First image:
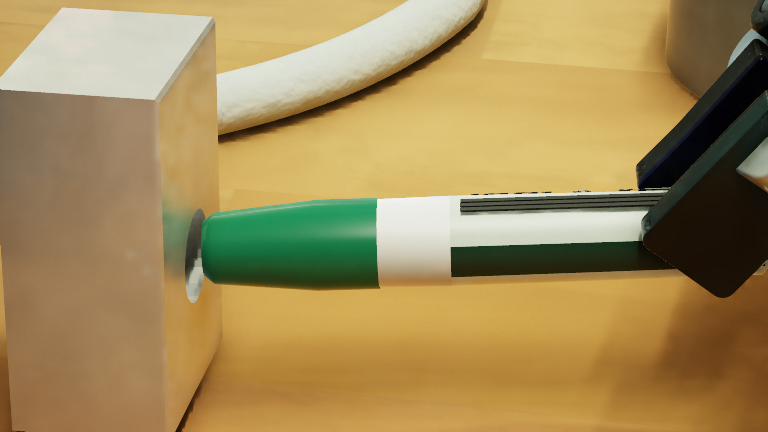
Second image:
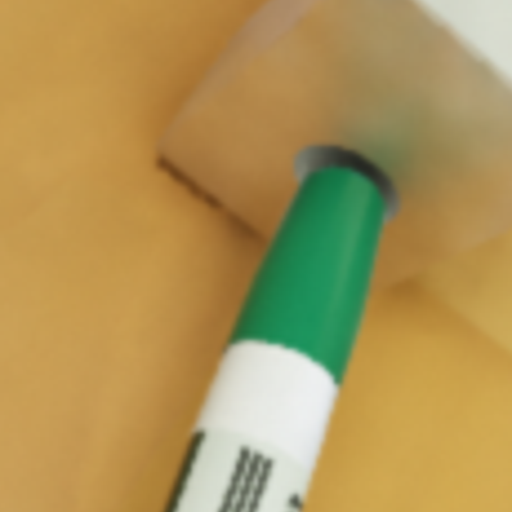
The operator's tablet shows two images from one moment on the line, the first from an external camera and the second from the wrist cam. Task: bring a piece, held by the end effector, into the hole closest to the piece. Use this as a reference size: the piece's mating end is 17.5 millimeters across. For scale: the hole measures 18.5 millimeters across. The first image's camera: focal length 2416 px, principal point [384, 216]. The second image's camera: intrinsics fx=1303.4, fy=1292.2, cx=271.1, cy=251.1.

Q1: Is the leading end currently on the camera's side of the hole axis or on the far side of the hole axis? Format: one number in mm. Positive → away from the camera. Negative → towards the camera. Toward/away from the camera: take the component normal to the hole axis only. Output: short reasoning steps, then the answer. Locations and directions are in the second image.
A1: The second image: leading end at [346, 189], hole at [346, 185]
The first image: leading end at [204, 248], hole at [196, 255]
Let g be the gap along the axis, d the offset away from the second image's camera, and s the offset to the right in the second image
s ≈ 0.3 mm
In the second image it looks 0.4 mm out along the axis: 0.83 g + 0.56 d = 0.4
In the first image it looks -1.5 mm across the axis (down is positive): 0.74 d - 0.67 s = -1.5
Solving: g = 1.7 mm, d = -1.8 mm
So: -1.8
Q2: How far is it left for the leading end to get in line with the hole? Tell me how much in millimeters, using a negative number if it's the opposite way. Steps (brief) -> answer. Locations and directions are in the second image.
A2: Leading end at [346, 189], hole at [346, 185]
Gap along the axis ≈ 1.7 mm
Pushed straight in, it lands at [350, 181]
Its miss has a component of 2.0 px right
Scale that way ≈ 6.34 px/mm
Offset = 2.0 / 6.34 = 0.3 mm
So: +0.3
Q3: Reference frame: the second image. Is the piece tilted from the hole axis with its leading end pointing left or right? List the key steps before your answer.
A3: Leading end at [346, 189]
50 mm back along its center line: [239, 471]
If it were straight, that would be at [192, 448]
The difference has a component of 51.0 px right
At about 7.29 px/mm, that's 51.0 / 7.29 = 7.0 mm
Its back end leans asin(7.0 / 50) = 8° that way, so its leading end points left
So: Left
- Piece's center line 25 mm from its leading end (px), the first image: [332, 245]
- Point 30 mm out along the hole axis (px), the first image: [347, 267]
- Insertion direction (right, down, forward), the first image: [-0.99, -0.07, 0.15]
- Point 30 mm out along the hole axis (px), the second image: [259, 331]
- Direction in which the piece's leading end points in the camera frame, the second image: [0.32, -0.80, 0.50]
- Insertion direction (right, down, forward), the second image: [0.45, -0.74, 0.50]
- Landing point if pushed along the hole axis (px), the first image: [195, 247]
